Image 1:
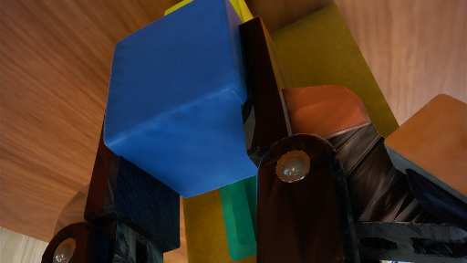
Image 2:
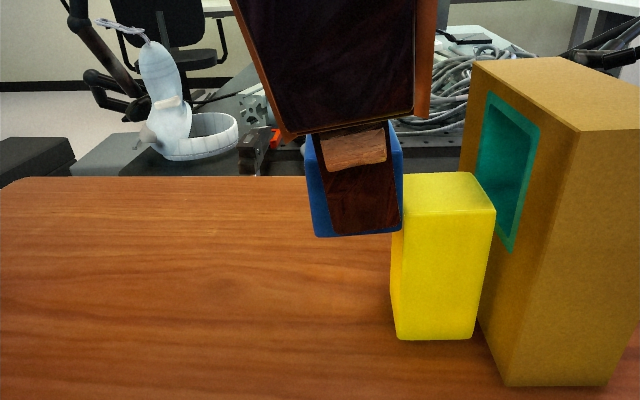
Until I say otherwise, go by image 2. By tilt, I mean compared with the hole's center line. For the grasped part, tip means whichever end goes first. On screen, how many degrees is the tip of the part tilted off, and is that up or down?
3°, up

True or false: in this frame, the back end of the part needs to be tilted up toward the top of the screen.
True
